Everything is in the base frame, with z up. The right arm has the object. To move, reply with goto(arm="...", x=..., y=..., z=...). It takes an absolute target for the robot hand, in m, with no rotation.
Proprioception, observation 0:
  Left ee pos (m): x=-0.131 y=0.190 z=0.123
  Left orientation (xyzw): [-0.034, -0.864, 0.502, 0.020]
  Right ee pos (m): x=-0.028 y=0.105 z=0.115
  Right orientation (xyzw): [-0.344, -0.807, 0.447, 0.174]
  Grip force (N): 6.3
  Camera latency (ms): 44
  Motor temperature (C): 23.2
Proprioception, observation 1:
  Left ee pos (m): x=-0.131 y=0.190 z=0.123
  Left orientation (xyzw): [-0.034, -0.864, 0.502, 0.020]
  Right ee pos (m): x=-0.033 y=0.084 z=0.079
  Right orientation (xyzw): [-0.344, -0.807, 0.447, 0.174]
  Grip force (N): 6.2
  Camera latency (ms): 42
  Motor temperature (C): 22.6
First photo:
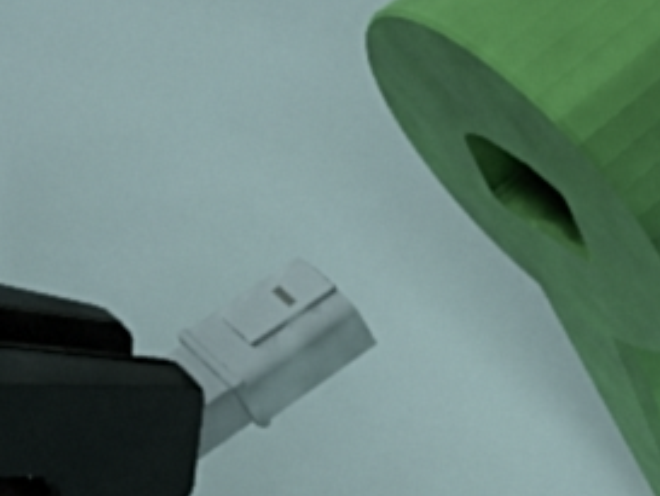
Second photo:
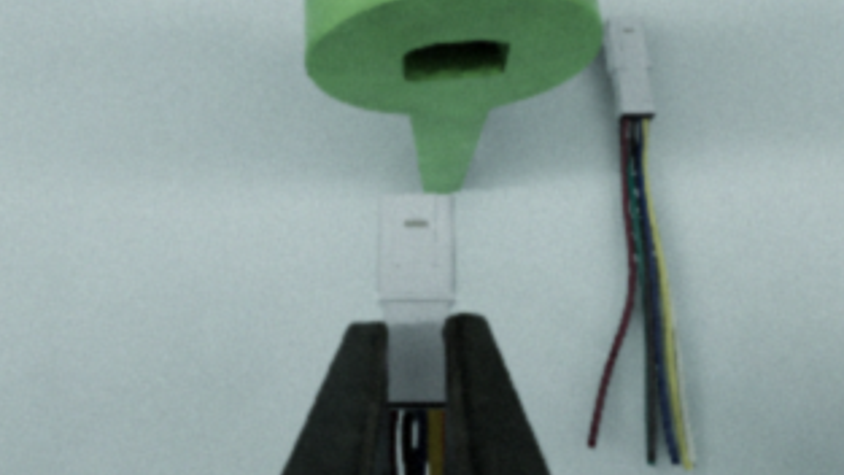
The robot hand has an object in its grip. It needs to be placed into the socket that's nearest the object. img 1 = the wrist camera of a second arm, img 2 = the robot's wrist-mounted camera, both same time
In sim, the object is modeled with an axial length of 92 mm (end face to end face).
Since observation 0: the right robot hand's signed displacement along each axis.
x=-0.005 y=-0.021 z=-0.036

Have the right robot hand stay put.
goto(arm="right", x=-0.033, y=0.084, z=0.079)
